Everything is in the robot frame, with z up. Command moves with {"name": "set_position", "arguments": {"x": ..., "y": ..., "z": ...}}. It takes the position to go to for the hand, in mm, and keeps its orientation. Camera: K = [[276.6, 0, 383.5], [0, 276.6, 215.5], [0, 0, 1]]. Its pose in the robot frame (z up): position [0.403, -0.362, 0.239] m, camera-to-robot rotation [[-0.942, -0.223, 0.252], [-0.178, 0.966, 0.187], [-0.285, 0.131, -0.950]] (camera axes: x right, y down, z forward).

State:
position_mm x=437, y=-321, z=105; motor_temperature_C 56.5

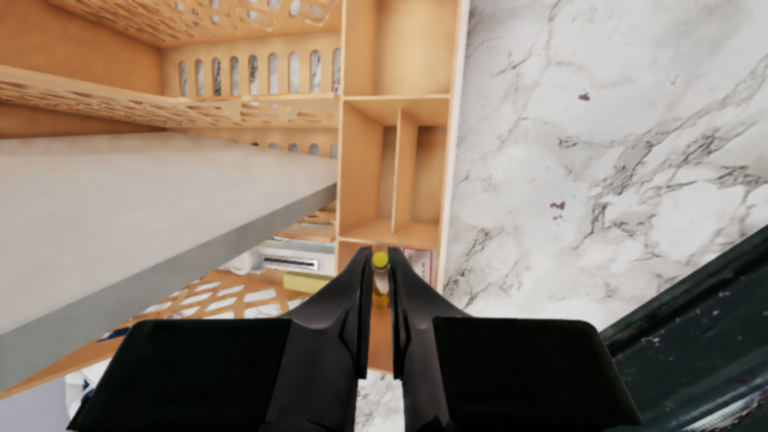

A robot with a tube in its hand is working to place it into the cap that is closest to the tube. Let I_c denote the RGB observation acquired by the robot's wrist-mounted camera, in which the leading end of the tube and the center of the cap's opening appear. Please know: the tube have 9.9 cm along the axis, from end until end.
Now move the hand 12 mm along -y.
{"name": "set_position", "arguments": {"x": 437, "y": -333, "z": 105}}
